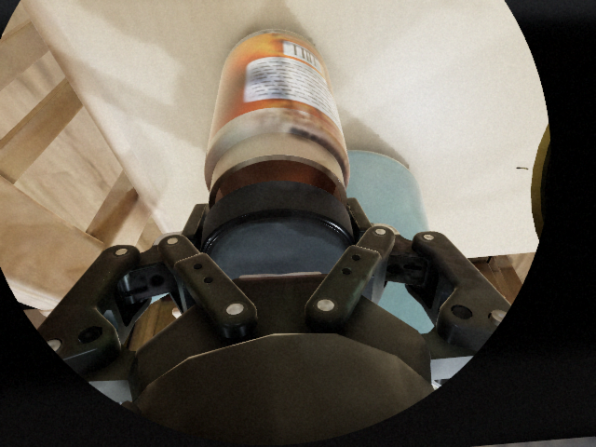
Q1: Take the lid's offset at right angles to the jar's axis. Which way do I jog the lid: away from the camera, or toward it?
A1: toward
